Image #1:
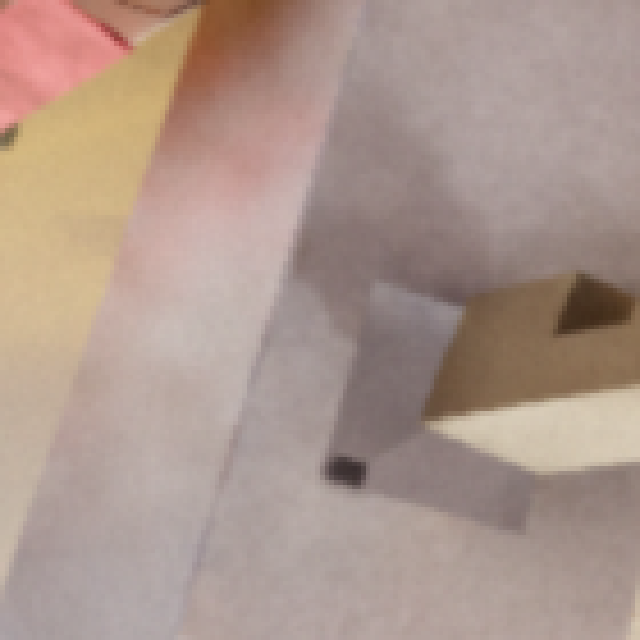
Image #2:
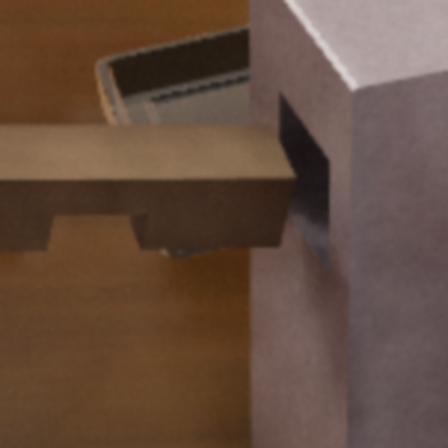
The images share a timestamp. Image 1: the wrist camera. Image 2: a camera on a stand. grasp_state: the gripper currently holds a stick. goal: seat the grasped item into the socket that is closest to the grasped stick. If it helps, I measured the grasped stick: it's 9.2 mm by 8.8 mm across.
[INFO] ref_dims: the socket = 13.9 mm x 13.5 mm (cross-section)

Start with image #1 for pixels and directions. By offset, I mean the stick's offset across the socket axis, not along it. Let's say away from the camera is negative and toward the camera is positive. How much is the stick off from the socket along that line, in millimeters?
-2.9 mm
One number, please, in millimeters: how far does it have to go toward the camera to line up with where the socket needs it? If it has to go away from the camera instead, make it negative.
+2.9 mm
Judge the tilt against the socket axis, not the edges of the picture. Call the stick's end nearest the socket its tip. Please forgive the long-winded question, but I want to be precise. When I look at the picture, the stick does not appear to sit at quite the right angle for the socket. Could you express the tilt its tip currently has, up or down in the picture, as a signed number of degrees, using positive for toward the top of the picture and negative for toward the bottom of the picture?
+10°
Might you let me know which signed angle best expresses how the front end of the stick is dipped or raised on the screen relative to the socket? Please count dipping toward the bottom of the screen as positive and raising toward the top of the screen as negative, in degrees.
-10°
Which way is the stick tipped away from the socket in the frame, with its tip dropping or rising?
rising
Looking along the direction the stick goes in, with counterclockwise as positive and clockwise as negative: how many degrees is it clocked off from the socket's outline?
-4°
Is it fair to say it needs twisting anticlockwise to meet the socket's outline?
Yes
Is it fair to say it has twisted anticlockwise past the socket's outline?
No
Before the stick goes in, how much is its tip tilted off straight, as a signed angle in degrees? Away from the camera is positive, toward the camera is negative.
+4°
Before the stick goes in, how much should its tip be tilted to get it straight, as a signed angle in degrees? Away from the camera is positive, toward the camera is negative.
-4°
